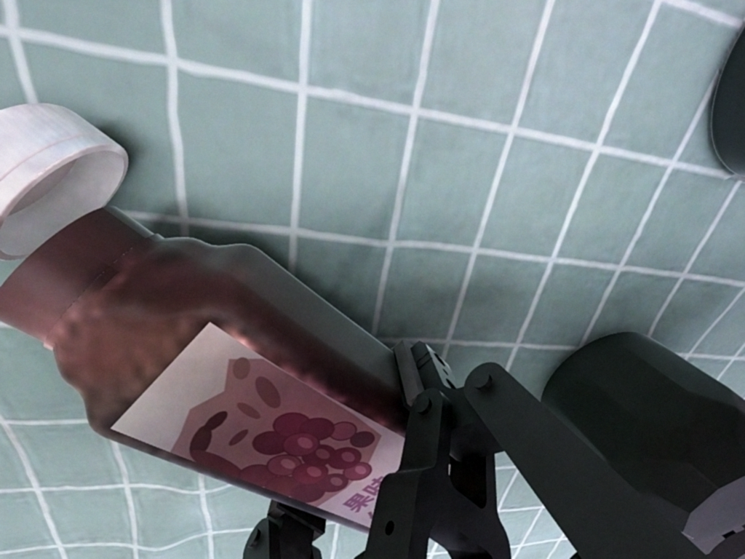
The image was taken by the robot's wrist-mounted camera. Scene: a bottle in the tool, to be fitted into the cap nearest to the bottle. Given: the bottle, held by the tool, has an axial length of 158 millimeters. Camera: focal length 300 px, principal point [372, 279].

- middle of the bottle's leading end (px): [63, 258]
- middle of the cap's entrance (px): [69, 202]
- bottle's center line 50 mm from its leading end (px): [233, 355]
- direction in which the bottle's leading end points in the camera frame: [-0.69, -0.60, -0.41]
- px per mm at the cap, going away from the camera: 1.6
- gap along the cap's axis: 10 mm
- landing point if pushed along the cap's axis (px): [19, 234]

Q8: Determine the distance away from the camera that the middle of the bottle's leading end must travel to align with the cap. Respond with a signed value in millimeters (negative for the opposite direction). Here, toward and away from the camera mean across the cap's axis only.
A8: 5

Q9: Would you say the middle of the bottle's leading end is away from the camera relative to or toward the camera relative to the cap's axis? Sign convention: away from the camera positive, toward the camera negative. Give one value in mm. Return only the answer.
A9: -5

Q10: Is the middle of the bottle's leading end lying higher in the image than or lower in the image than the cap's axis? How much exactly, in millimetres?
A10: lower, 13 mm

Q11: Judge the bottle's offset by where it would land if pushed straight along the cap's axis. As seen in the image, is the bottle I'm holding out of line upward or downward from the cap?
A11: downward

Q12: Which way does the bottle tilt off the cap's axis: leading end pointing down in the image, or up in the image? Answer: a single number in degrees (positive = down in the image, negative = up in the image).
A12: 0

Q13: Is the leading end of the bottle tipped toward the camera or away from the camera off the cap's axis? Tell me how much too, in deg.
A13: toward, 1 deg
